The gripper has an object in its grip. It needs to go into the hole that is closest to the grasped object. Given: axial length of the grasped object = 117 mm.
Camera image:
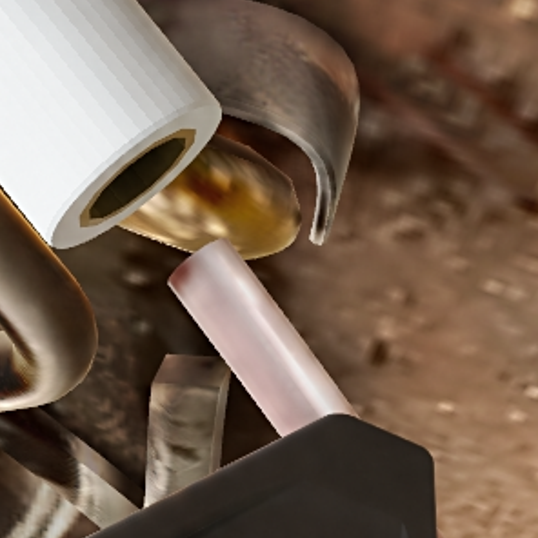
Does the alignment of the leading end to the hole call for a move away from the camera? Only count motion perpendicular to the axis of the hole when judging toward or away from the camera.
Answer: no
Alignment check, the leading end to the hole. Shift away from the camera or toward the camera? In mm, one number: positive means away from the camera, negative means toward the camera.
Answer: -3.0
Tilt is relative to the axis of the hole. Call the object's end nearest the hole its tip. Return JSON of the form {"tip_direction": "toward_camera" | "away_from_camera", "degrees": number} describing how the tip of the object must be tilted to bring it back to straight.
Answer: {"tip_direction": "toward_camera", "degrees": 3.3}
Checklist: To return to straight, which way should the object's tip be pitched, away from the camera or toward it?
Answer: The tip should be pitched 3.3° toward the camera.
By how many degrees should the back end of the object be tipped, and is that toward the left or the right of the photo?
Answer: 2.4°, toward the right.
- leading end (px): (197, 261)
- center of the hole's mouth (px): (137, 178)
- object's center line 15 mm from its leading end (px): (281, 374)
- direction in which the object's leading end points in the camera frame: [-0.59, -0.80, 0.08]
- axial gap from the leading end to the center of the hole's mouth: 10.1 mm
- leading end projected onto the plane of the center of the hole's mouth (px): (138, 187)
